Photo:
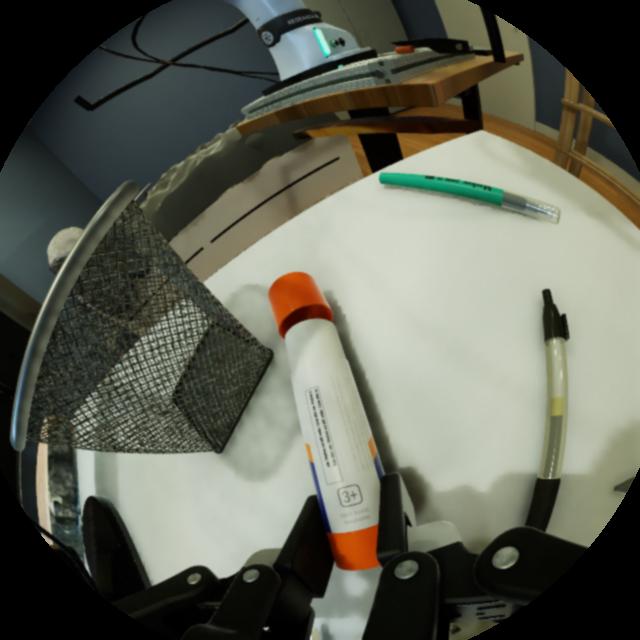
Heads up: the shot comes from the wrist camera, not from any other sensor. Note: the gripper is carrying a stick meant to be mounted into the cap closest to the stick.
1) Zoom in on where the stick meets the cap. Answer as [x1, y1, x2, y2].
[170, 290, 470, 590]
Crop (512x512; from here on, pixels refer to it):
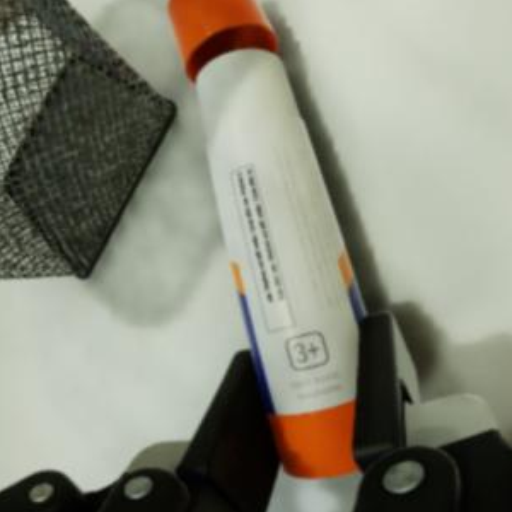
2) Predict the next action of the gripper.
Tilt the stick's rear end 7 deg right, pivoting on its leading end. Shift the stick 2.8 mm closer to the camera. Then slide it straight in.
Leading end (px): [240, 77]
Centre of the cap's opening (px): [232, 59]
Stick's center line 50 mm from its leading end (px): [287, 255]
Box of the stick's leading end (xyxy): [196, 48, 283, 102]
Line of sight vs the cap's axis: 53 deg
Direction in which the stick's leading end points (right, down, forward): [-0.23, -0.76, 0.61]
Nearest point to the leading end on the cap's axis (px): [238, 72]
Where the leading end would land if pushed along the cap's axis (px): [234, 64]
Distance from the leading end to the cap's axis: 2.8 mm
